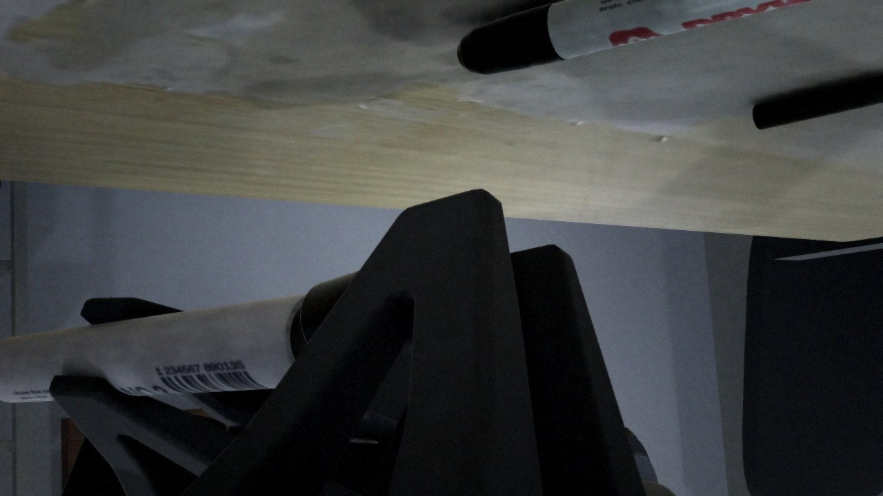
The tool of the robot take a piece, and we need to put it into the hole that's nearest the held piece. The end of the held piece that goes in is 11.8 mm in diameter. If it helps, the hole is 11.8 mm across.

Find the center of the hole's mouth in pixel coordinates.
(322, 338)

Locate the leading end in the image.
(330, 323)

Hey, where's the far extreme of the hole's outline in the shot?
(351, 335)

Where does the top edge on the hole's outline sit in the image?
(318, 298)

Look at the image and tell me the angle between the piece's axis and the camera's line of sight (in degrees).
43

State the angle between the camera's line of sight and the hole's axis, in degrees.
41

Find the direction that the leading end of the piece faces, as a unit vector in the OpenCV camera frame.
[-0.73, 0.23, 0.64]

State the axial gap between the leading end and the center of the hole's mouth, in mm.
6.5

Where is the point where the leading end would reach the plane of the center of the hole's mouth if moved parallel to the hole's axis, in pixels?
(300, 326)

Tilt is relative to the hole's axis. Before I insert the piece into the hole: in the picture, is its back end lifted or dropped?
Lifted

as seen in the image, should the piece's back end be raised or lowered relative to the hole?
it should be lowered.

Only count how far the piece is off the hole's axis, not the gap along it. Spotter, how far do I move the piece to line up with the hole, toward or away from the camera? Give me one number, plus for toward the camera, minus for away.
-3.9 mm

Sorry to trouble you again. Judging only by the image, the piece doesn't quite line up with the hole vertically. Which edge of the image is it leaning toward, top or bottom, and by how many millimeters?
Top, 2.1 mm

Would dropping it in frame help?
Yes

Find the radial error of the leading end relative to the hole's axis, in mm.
4.5
